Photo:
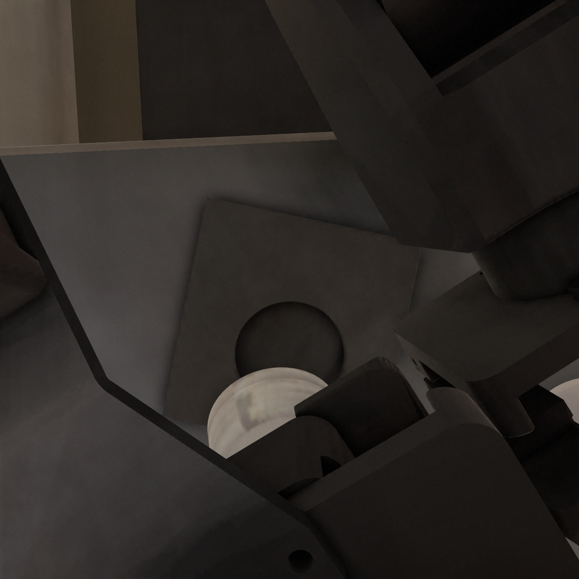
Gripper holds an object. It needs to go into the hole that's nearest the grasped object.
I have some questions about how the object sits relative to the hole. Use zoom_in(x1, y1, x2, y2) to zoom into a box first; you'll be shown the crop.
zoom_in(30, 240, 360, 570)
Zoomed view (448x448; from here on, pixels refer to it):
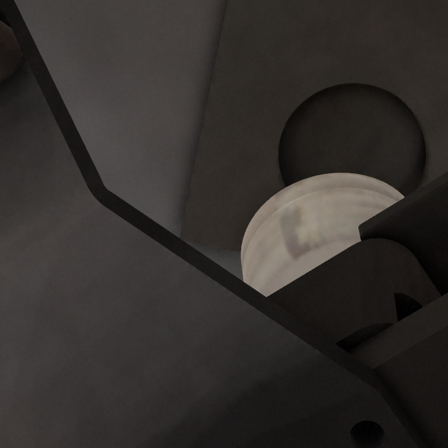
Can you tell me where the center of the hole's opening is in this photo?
(353, 160)
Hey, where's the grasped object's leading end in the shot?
(331, 246)
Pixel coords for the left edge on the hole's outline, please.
(275, 160)
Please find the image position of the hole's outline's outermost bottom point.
(353, 237)
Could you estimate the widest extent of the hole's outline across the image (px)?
155 px
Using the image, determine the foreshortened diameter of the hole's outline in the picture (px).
153 px
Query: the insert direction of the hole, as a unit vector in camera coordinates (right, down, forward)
[-0.03, -0.03, 1.00]
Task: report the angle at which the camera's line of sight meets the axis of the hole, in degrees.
8°
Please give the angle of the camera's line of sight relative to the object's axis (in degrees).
39°
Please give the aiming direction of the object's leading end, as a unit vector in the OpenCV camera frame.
[-0.17, -0.43, 0.89]
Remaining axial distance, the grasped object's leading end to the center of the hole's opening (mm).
Can't tell exactly from nearly end-on: probably 20 to 45 mm. A side view would settle it.
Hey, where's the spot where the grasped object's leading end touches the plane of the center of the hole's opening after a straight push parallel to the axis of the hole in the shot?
(330, 213)
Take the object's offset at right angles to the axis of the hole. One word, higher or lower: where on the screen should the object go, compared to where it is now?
higher
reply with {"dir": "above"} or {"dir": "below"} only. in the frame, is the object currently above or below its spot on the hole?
{"dir": "below"}
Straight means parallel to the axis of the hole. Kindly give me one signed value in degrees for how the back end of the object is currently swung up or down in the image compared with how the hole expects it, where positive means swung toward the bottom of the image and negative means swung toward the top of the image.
+24°
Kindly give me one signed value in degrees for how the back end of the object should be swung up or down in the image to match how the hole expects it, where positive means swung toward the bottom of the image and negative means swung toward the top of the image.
-24°
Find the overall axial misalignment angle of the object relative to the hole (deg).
26°
